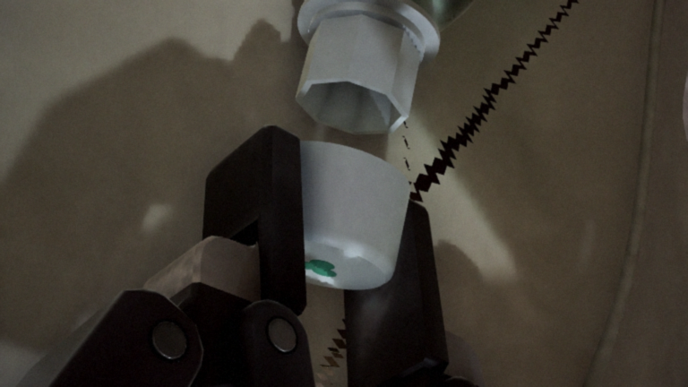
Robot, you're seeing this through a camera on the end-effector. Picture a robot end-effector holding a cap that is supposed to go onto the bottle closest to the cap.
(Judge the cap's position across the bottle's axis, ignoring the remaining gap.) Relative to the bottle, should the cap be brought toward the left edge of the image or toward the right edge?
It should be brought toward the left edge.

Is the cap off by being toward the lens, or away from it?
Toward the lens, 2.5 mm.
